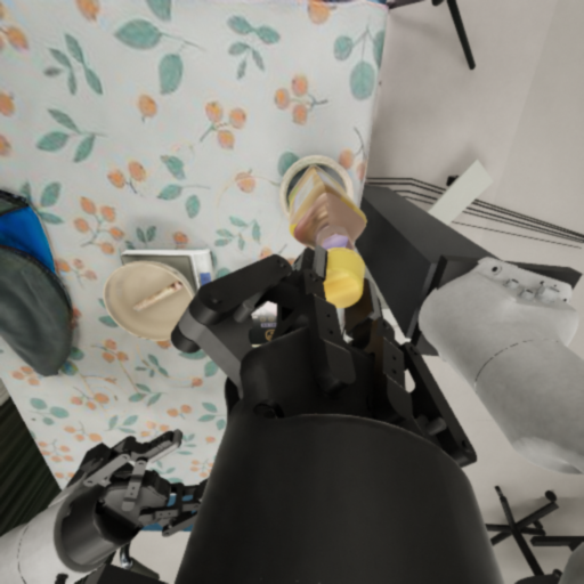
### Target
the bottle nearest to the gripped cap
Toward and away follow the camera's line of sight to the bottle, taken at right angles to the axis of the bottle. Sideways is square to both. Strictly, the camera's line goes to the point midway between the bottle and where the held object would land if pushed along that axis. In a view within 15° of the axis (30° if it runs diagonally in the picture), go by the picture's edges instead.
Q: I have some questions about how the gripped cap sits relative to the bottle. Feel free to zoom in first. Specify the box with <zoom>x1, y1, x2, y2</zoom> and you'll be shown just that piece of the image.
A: <zoom>280, 200, 400, 320</zoom>
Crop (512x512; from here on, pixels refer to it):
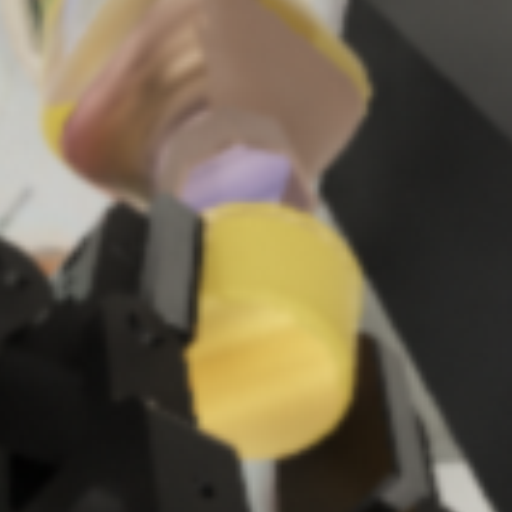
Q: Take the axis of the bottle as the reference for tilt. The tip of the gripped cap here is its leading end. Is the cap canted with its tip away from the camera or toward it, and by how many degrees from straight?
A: Tip toward the camera, 6.6°
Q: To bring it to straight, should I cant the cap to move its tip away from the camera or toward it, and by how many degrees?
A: Tip away from the camera, 6.6°
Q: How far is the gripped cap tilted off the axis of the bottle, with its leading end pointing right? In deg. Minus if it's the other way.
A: 15.2
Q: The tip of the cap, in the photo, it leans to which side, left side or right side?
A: right
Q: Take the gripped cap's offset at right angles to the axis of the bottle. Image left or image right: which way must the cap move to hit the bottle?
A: Image right
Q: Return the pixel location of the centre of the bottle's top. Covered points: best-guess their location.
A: (241,210)
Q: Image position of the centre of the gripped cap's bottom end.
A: (253,293)
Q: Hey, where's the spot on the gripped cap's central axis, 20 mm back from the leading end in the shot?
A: (242,375)
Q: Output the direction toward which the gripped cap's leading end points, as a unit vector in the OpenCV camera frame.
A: [0.19, -0.64, 0.75]
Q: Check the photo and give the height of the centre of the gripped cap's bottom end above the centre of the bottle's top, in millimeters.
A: 35.0 mm
